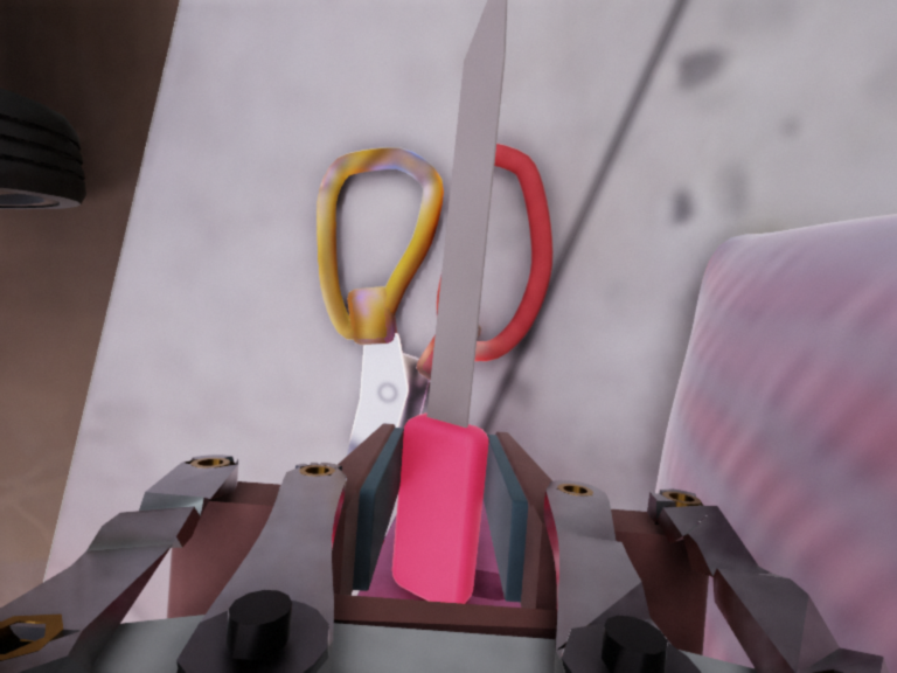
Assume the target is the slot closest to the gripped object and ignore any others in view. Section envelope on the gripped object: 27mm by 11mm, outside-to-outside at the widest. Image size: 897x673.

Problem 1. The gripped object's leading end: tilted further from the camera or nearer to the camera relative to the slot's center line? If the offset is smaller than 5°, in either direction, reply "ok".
ok
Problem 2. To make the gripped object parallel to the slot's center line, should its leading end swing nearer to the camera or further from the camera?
further
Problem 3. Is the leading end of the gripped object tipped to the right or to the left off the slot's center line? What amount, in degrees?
left, 1°
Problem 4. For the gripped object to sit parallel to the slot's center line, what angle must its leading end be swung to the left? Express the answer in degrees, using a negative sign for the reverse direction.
-1
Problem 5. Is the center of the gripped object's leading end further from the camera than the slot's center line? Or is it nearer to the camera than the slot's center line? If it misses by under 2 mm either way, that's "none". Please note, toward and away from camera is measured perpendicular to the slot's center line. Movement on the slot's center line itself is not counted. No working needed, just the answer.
nearer
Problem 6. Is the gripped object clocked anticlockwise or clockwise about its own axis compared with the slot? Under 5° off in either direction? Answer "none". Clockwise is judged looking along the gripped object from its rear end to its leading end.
clockwise
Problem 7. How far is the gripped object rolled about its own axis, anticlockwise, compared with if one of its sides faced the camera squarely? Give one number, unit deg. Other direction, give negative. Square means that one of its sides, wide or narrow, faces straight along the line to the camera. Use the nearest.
-29
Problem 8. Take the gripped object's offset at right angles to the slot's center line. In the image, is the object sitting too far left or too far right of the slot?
Left
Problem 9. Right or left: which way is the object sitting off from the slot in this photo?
left
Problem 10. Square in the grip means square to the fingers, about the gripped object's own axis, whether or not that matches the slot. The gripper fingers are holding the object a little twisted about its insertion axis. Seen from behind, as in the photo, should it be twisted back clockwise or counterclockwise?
Counterclockwise
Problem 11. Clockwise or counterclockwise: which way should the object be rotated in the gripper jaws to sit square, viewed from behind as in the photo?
Counterclockwise
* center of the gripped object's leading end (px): x=430, y=592
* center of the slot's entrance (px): x=464, y=580
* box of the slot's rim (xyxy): [418, 561, 507, 602]
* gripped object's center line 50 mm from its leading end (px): x=444, y=446
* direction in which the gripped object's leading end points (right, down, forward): [-0.09, 0.99, 0.14]
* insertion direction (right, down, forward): [-0.08, 0.98, 0.18]
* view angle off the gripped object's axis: 53°
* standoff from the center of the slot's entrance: 1.1 mm
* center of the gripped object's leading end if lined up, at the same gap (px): x=464, y=577
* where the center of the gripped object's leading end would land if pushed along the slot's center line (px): x=430, y=595
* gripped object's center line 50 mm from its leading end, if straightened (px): x=442, y=448
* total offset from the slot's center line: 13.8 mm
